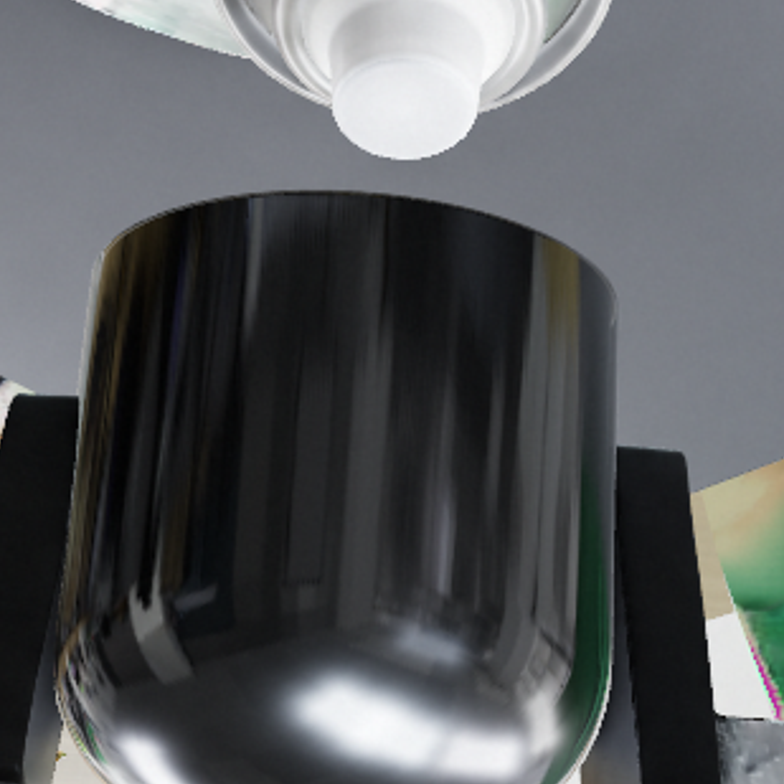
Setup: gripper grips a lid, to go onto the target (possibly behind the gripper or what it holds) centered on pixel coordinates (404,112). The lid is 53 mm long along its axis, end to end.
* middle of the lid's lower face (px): (353,307)
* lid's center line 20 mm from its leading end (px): (339,499)
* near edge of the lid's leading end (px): (354,188)
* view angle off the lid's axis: 68°
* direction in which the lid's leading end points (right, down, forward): [0.07, -0.94, 0.32]
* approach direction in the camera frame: [0.06, -0.83, 0.56]
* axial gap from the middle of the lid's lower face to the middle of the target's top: 28.4 mm
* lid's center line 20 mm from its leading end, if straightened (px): (342,478)
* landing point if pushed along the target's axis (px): (366,106)
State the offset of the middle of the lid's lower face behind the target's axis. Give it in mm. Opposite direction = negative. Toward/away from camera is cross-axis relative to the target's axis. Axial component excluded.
-0.8
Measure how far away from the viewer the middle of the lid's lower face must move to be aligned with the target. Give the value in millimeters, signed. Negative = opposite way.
+0.8
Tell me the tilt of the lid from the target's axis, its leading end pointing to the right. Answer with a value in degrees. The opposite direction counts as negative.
+1
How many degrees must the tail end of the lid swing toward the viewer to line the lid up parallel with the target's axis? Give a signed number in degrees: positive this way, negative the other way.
+15
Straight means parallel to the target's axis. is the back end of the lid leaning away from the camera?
yes
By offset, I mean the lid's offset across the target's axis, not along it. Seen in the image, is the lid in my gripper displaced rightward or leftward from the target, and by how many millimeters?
Leftward, 4.2 mm
